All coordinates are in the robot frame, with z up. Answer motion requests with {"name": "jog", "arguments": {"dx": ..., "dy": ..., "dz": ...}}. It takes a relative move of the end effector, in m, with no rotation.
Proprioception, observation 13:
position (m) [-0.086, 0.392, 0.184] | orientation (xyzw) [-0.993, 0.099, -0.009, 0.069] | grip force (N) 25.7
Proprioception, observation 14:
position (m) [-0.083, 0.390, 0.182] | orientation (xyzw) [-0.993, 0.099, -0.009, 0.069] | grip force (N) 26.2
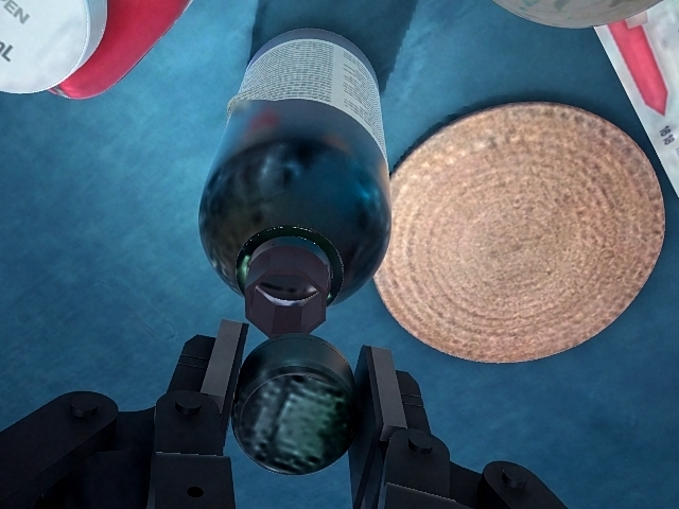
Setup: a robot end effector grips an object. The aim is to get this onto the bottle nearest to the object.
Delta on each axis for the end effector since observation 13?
[0.003, -0.002, -0.002]

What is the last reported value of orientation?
[-0.993, 0.099, -0.009, 0.069]
